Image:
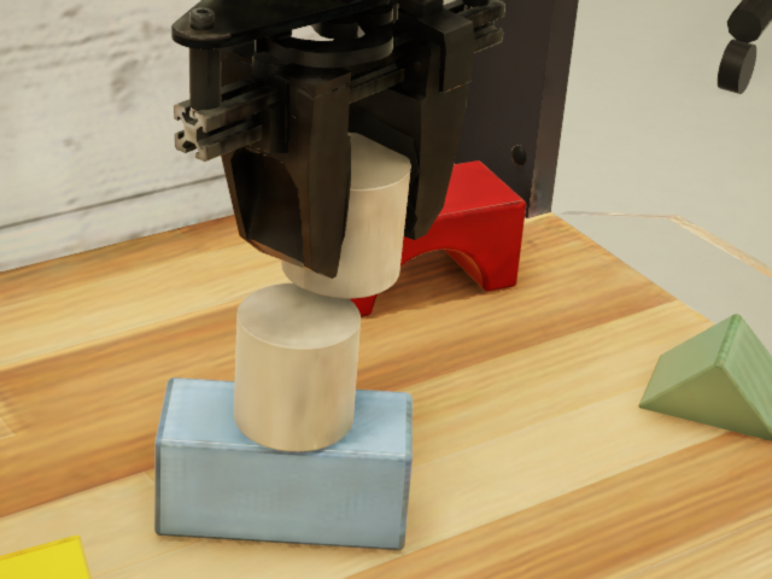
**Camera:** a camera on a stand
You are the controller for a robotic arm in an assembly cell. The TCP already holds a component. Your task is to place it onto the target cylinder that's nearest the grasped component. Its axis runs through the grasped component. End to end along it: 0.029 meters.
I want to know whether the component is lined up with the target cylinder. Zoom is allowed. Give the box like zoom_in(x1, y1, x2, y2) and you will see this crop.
zoom_in(80, 80, 450, 450)
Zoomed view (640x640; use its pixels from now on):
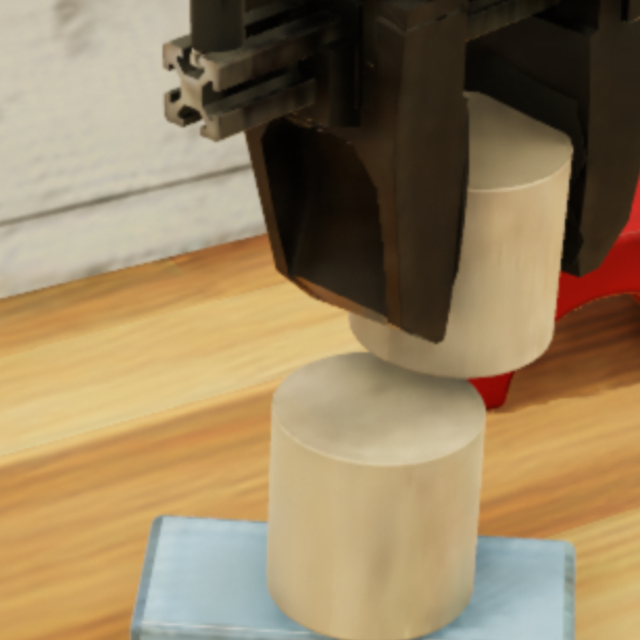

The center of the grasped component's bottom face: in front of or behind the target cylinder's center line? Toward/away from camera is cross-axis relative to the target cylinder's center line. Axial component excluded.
behind

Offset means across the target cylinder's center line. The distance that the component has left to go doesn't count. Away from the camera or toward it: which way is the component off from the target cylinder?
away

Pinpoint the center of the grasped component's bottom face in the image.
(450, 325)

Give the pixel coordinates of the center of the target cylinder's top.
(379, 404)

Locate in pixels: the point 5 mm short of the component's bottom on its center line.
(453, 294)

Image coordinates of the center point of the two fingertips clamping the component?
(462, 278)

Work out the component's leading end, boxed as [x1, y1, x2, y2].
[348, 274, 552, 380]

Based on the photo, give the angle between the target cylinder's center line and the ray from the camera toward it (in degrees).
58°

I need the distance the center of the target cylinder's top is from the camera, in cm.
42.8 cm

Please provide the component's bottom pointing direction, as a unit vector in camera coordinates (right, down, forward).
[-0.09, 0.85, 0.52]

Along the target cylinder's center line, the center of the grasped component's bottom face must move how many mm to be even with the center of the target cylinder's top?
2 mm

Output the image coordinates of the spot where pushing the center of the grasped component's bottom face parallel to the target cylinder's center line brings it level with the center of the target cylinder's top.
(449, 340)
